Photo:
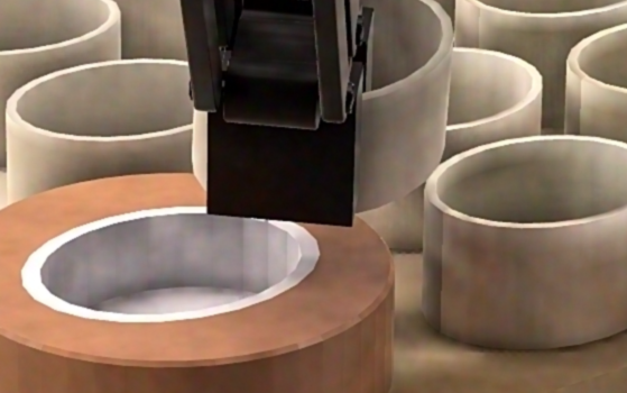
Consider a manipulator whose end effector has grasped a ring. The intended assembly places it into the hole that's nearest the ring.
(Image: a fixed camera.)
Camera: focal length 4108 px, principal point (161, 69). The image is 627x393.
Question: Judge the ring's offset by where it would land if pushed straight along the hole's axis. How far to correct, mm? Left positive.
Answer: 19.0 mm
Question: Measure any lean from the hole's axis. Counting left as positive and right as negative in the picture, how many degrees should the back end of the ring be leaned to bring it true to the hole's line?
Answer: 2°
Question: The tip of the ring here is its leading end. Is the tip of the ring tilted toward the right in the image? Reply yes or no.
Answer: no
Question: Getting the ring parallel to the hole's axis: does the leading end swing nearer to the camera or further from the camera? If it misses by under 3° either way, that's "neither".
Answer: Nearer
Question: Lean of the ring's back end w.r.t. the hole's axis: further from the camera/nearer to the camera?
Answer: Nearer
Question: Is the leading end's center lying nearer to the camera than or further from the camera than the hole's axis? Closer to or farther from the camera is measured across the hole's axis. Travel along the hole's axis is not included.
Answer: Further
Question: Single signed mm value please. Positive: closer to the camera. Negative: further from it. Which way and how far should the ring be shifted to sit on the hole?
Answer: 6.6
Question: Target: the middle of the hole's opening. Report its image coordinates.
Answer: (171, 262)
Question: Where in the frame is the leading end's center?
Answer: (318, 153)
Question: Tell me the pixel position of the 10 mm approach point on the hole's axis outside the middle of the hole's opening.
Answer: (170, 191)
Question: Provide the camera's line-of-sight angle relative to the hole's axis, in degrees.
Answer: 65
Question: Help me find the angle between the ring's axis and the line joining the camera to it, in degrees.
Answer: 54
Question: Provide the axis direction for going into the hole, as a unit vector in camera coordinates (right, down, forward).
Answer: [0.01, 0.92, 0.38]
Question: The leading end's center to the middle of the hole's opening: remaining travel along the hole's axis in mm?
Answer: 12.4 mm
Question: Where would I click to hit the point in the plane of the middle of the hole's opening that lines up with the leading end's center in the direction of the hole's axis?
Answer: (318, 240)
